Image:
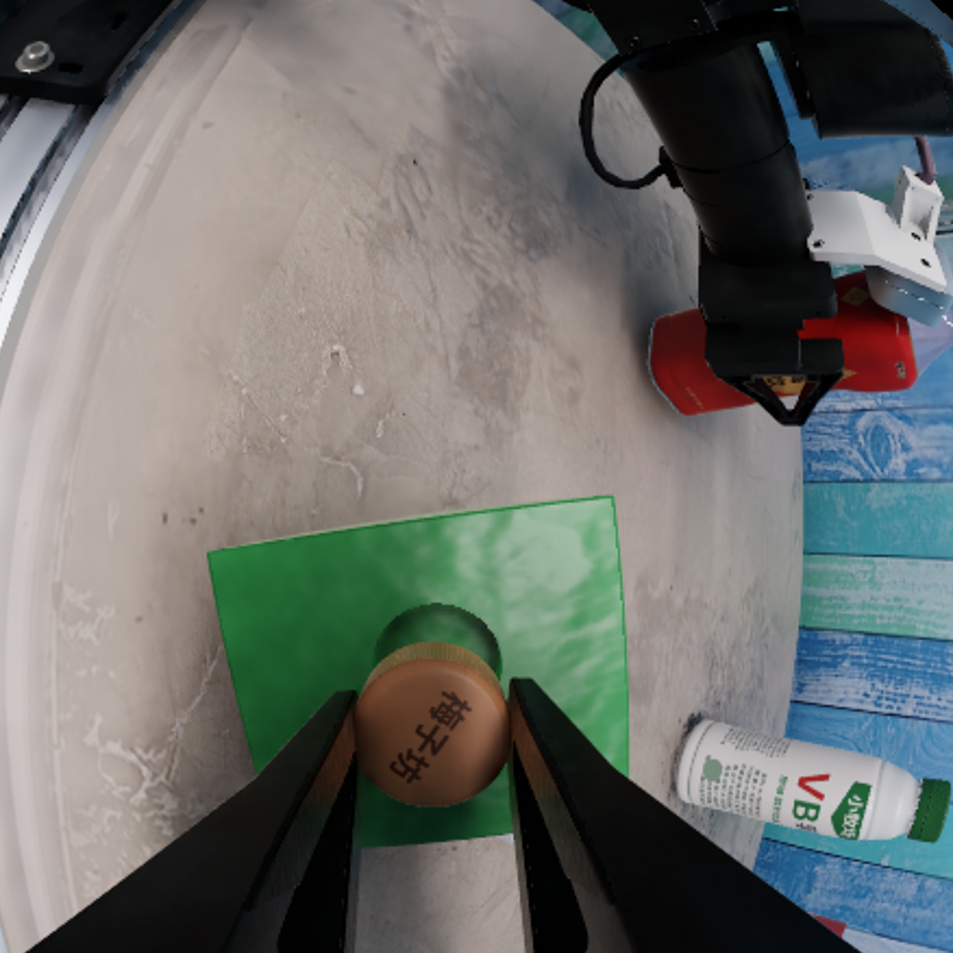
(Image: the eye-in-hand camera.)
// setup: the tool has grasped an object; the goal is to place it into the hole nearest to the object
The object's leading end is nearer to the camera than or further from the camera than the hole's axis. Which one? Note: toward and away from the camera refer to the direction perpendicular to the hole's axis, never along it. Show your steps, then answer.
Leading end at (432, 712), hole at (436, 667)
Gap along the axis ≈ 23.8 mm
Pushed straight in, it lands at (434, 676)
Its miss has a component of 8.6 px further from the camera
Scale that way ≈ 3.82 px/mm
Offset = 8.6 / 3.82 = 2.3 mm
=> Further
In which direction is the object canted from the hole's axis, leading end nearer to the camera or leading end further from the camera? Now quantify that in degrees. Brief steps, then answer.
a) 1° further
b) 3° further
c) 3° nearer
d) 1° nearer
Leading end at (432, 712)
10 mm back along its center line: (431, 729)
If it were straight, that would be at (431, 732)
The difference has a component of 3.0 px nearer to the camera
At about 4.8 px/mm, that's 3.0 / 4.8 = 0.6 mm
Its rear end leans asin(0.6 / 10) = 3° that way, so its leading end points further from the camera
=> b
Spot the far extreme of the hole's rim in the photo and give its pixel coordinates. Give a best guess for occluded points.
(433, 727)
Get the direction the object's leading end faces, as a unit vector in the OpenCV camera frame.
[0.01, -0.09, 1.00]
